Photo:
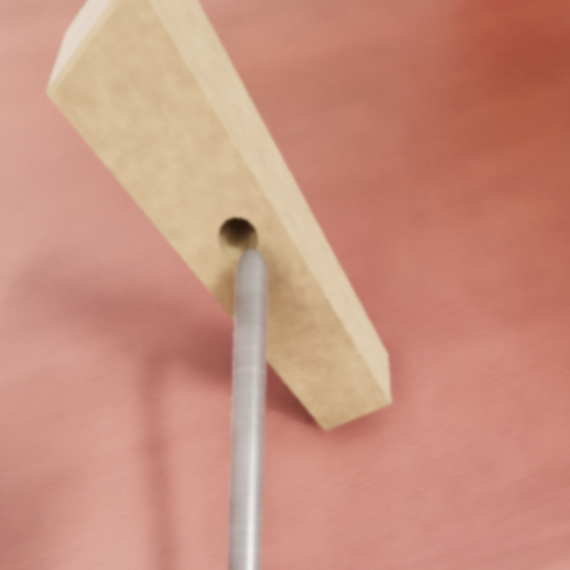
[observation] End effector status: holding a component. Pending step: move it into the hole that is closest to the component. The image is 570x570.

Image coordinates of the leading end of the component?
(252, 258)
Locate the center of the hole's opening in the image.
(238, 239)
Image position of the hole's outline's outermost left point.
(218, 236)
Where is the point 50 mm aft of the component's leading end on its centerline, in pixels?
(246, 489)
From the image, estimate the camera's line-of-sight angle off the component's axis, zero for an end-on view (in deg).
50°
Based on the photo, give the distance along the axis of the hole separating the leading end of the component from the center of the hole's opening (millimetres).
3.0 mm
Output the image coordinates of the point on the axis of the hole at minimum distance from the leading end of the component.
(237, 249)
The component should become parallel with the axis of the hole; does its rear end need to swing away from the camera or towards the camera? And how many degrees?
towards, 16°
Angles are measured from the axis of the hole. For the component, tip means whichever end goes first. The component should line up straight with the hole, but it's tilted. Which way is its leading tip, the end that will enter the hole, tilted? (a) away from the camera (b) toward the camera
b
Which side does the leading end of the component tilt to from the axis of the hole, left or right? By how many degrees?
left, 3°
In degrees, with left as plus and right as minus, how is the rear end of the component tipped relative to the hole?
-3°
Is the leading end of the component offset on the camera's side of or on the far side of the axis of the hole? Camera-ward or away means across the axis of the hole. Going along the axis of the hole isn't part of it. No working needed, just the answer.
far side
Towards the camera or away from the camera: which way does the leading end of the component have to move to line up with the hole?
towards
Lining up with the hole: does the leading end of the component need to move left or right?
left
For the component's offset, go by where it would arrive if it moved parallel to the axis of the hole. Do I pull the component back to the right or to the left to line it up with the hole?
left
